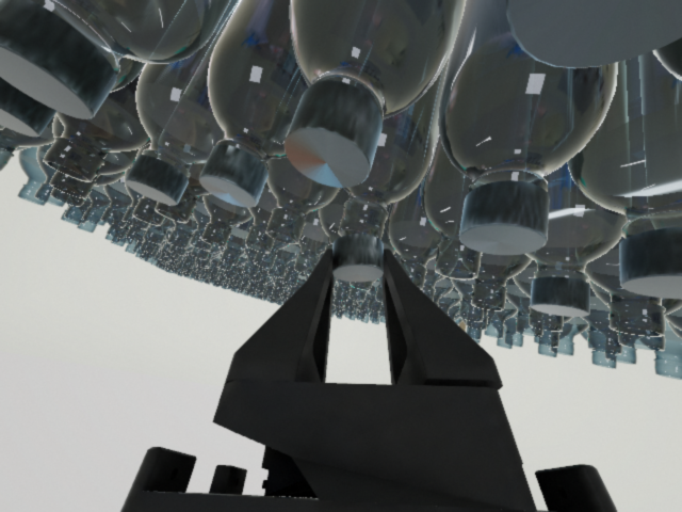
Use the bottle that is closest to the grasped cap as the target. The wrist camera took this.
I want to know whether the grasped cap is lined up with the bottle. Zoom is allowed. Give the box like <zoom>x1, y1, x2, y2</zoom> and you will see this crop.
<zoom>310, 200, 420, 310</zoom>
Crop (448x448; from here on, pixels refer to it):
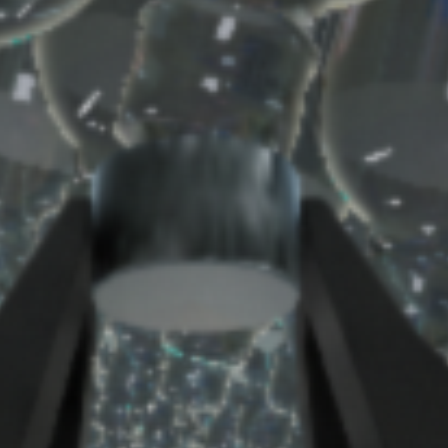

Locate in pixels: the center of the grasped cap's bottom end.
(194, 183)

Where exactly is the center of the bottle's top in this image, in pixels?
(198, 152)

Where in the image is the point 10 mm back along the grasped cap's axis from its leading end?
(195, 251)

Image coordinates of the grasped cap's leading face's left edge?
(92, 179)

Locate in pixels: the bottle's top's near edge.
(207, 119)

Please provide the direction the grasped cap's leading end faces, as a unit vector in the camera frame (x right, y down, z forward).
[0.02, -0.92, 0.40]

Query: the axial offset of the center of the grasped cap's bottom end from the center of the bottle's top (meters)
0.0046

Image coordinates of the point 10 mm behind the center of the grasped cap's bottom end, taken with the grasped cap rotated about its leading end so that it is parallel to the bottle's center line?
(176, 252)

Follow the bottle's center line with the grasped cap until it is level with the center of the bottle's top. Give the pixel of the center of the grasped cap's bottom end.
(202, 153)

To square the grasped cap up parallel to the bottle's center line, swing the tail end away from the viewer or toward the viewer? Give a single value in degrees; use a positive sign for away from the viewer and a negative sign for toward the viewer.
8
